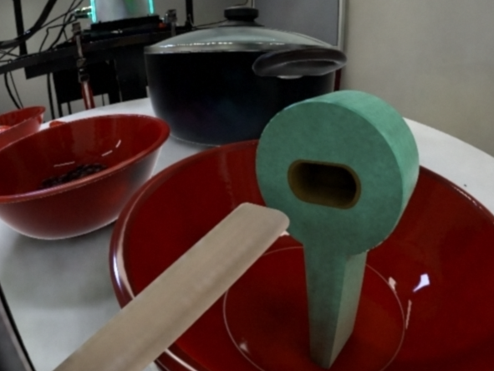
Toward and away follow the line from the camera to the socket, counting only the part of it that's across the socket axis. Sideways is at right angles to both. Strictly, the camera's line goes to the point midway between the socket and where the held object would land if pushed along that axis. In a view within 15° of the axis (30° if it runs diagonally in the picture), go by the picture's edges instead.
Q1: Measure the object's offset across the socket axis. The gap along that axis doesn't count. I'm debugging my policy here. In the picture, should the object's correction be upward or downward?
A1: Downward
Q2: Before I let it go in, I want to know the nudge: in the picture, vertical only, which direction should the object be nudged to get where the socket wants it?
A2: Down
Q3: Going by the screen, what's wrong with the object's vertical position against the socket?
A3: It's high
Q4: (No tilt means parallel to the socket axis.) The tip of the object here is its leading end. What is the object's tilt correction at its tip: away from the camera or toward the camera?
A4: The tip needs 9° away from the camera.
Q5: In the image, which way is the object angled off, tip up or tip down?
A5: Tip up
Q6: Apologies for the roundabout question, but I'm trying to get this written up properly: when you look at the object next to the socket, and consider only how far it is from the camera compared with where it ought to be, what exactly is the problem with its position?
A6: It's too far from the camera
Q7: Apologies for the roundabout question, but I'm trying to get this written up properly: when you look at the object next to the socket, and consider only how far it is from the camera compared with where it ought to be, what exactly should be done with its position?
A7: Move it closer to the camera
